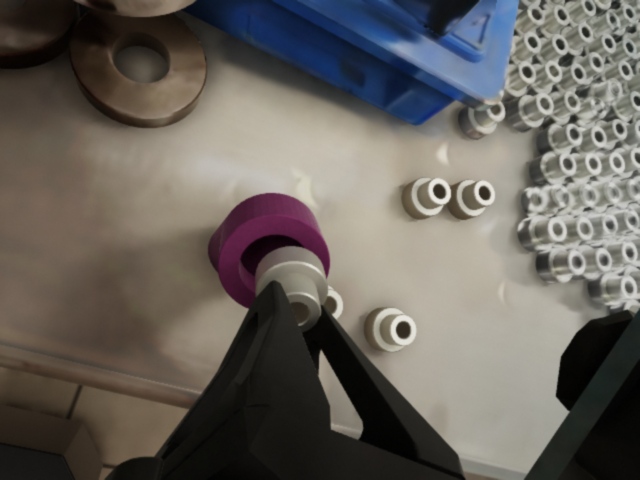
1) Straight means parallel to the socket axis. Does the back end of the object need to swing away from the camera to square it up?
No
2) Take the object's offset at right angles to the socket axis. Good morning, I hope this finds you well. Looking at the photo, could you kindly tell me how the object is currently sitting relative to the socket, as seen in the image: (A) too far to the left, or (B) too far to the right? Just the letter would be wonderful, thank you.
B
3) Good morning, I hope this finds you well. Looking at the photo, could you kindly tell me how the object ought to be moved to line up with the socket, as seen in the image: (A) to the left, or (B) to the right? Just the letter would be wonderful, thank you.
A
